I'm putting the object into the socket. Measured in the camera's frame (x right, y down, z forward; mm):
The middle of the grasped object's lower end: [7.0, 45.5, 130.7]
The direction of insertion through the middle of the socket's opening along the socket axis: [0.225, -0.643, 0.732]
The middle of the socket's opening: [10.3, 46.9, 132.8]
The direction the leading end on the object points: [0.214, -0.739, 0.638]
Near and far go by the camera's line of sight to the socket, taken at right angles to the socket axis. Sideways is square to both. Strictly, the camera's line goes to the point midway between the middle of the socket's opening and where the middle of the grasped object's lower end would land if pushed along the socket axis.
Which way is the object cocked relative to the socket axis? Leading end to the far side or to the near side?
Near side

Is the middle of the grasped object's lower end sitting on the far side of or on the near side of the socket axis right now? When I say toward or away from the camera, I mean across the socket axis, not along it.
Near side

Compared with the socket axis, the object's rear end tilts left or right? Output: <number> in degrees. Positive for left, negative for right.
-1
